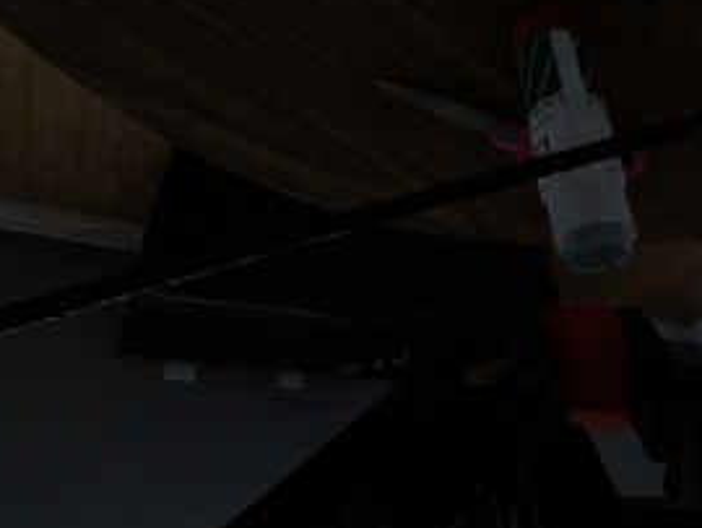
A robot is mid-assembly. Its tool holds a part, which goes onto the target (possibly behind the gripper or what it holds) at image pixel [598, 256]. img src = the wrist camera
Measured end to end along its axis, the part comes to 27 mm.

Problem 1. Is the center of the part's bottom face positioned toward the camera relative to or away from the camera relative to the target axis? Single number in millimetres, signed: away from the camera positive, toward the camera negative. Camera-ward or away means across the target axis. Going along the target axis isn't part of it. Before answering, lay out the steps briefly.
Leading end at [574, 324], target at [598, 256]
Gap along the axis ≈ 18.2 mm
Pushed straight on, it lands at [563, 266]
Its miss has a component of 3.7 px away from the camera
Scale that way ≈ 1.69 px/mm
Offset = 3.7 / 1.69 = 2.2 mm
Final answer: 2.2
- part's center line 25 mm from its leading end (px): [584, 418]
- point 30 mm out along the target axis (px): [621, 357]
